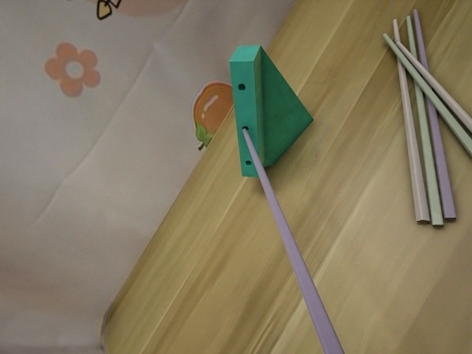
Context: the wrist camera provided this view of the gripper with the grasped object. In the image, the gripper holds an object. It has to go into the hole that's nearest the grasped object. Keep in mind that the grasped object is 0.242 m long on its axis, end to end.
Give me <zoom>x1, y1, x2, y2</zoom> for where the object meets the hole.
<zoom>180, 70, 280, 170</zoom>
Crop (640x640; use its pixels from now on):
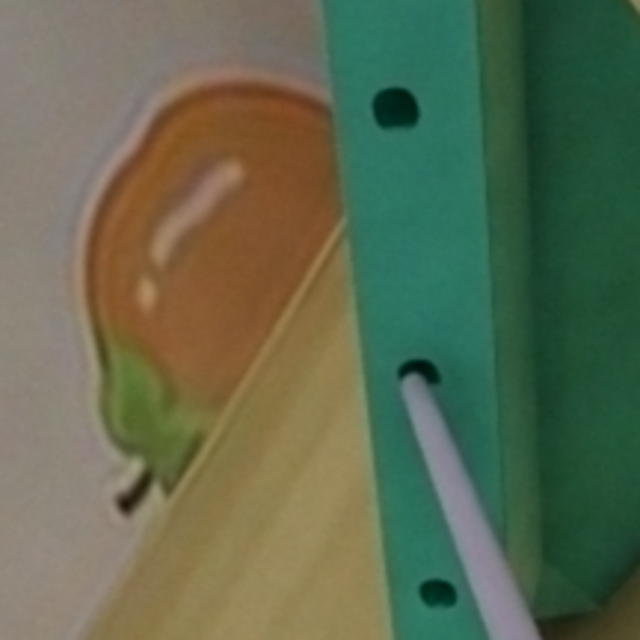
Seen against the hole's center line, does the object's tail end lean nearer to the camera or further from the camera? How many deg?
Nearer, 14°
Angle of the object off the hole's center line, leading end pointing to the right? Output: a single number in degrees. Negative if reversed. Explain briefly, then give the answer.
Leading end at (413, 384)
50 mm back along its center line: (479, 550)
If it were straight, that would be at (342, 595)
The difference has a component of 114.8 px to the right
At about 7.8 px/mm, that's 114.8 / 7.8 = 14.7 mm
Its tail end leans asin(14.7 / 50) = 17° that way, so its leading end points to the left
So: -17
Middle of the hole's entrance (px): (419, 377)
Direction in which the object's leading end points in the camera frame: [-0.14, -0.56, 0.82]
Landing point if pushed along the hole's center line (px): (415, 376)
